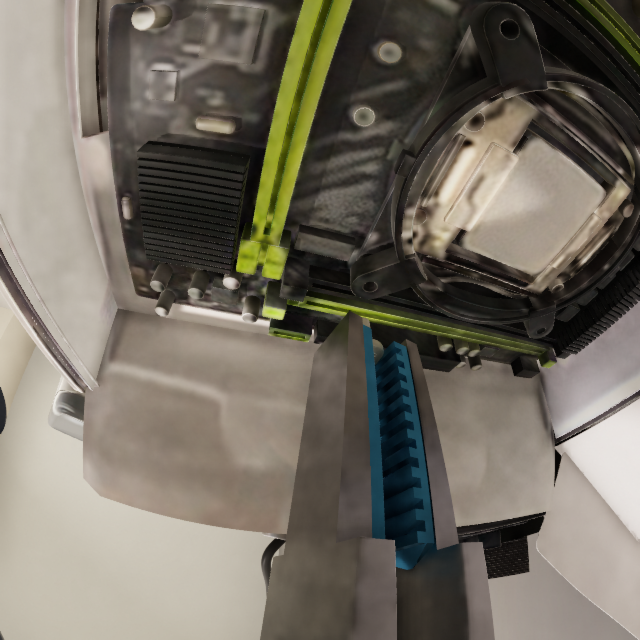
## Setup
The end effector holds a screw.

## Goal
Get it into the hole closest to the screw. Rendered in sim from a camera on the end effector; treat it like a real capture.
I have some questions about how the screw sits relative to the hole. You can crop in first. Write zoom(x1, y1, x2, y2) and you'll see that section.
zoom(300, 260, 400, 360)
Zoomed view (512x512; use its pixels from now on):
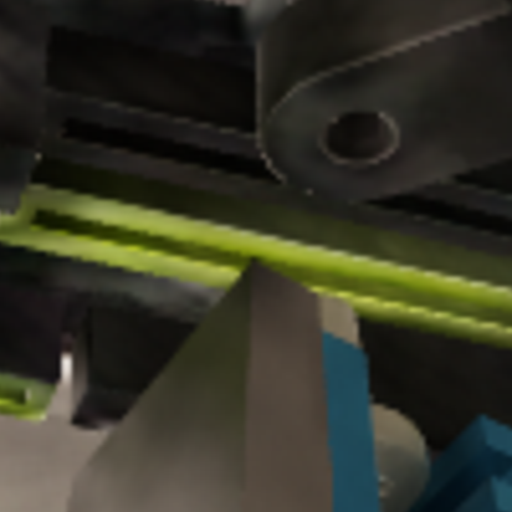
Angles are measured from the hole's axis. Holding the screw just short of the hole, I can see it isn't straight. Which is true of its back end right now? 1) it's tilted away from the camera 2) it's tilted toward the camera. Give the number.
2
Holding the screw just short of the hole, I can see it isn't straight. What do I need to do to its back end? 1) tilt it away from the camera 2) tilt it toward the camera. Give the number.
1
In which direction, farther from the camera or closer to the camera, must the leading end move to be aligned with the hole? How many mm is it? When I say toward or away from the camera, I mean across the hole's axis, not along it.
0.5 mm closer
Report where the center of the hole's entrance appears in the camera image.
[359, 138]
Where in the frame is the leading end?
[319, 319]
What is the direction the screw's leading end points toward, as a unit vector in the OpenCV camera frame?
[0.01, -0.58, 0.81]
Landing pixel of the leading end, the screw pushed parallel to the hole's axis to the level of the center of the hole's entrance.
[307, 148]
